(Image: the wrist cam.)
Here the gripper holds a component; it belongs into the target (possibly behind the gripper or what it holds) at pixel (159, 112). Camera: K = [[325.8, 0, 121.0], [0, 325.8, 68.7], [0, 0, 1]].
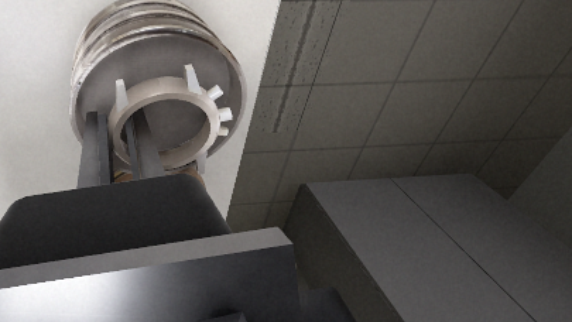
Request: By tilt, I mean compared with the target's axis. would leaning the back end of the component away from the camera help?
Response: no

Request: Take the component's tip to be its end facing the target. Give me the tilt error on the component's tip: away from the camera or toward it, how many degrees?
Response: Toward the camera, 4°

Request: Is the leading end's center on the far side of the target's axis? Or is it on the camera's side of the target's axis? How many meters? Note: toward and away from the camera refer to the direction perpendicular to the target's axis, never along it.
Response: far side, 0.001 m
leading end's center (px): (161, 118)
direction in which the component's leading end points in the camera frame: [-0.08, -0.55, 0.83]
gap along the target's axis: 0.003 m
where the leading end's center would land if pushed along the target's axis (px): (159, 113)
